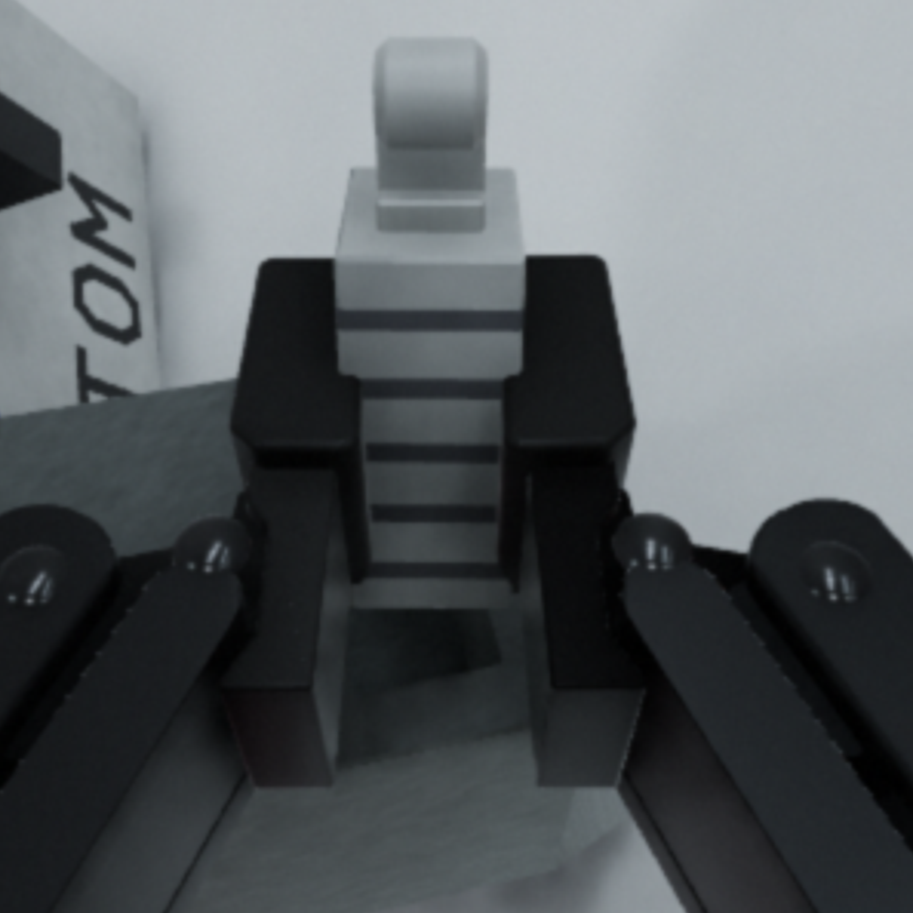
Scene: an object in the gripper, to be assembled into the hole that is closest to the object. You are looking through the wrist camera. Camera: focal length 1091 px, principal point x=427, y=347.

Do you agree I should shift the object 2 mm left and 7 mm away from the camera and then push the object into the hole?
Not yet. Tilt the object's tail end 14 degrees towards the camera, pivoting on its leading end. Turn it 13 degrees counterclockwise, as seen from its tail end. Then make that move, and guide it straight in.
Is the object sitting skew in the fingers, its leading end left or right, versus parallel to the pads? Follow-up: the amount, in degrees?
left, 1 degree
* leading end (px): x=431, y=519
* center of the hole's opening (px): x=405, y=576
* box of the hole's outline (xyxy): [318, 475, 503, 695]
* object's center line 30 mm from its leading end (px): x=431, y=181
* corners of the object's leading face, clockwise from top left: x=366, y=442, x=500, y=443, x=511, y=611, x=348, y=610
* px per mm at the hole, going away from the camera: 8.8
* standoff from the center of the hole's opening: 20 mm
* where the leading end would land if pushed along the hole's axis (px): x=432, y=639
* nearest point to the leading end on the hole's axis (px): x=400, y=452
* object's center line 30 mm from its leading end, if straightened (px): x=430, y=244
